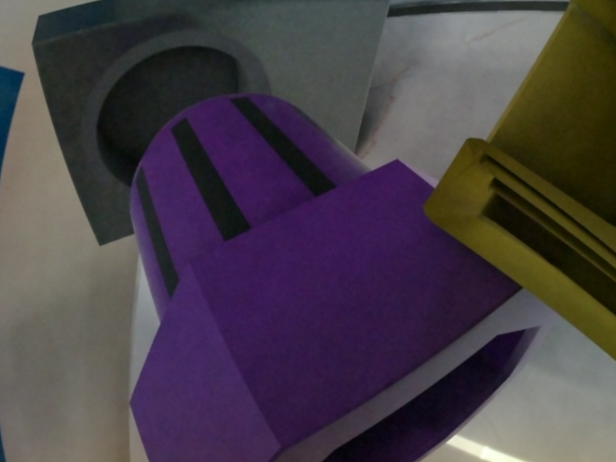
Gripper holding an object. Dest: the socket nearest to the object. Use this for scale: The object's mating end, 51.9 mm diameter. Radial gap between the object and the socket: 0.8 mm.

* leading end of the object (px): (225, 179)
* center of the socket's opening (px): (180, 126)
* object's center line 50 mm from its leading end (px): (320, 324)
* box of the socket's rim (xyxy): [96, 45, 259, 193]
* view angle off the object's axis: 36 degrees
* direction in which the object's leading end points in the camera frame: [-0.55, -0.56, 0.61]
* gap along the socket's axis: 30.4 mm
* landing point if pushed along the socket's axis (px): (192, 118)
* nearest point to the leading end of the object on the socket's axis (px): (211, 189)

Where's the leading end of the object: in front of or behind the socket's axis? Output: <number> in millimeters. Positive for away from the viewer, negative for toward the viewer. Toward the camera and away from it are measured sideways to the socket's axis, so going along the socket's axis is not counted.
-0.7

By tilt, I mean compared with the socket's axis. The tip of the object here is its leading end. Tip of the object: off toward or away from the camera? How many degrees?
Away, 10°

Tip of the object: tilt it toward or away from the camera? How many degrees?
Toward, 10°

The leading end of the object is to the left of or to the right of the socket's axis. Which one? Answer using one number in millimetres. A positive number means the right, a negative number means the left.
4.5

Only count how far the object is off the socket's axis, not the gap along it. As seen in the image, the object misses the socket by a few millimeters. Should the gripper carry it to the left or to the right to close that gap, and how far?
To the left, 4.5 mm
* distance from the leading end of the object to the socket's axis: 4.5 mm
